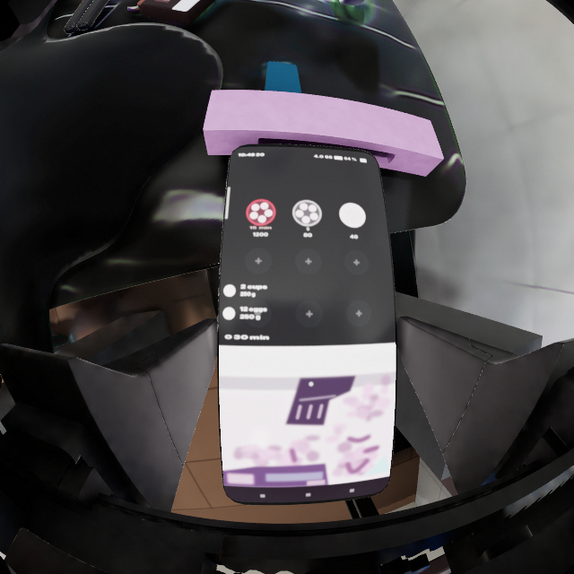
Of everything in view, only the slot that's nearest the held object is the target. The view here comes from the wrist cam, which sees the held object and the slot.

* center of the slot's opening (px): (329, 149)
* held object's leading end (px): (305, 148)
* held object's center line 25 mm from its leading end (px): (306, 190)
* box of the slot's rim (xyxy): [256, 138, 394, 163]
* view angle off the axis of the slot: 51°
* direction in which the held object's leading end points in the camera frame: [0.00, -0.98, 0.18]
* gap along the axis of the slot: 4 mm
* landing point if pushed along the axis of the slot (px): (304, 143)
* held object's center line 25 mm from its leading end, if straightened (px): (307, 190)
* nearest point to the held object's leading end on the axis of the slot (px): (329, 155)
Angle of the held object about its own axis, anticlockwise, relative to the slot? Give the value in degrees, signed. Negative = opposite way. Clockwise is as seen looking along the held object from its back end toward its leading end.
4
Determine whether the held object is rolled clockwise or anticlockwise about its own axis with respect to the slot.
anticlockwise
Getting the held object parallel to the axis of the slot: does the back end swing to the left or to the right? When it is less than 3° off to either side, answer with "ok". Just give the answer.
ok
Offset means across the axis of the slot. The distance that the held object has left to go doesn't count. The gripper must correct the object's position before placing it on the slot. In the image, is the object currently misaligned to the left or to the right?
To the left
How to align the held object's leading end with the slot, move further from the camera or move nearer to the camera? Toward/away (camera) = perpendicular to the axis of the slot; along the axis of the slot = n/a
further
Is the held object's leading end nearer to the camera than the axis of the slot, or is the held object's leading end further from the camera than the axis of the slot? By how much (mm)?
7 mm nearer
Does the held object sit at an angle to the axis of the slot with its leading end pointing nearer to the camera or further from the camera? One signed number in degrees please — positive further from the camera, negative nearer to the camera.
0
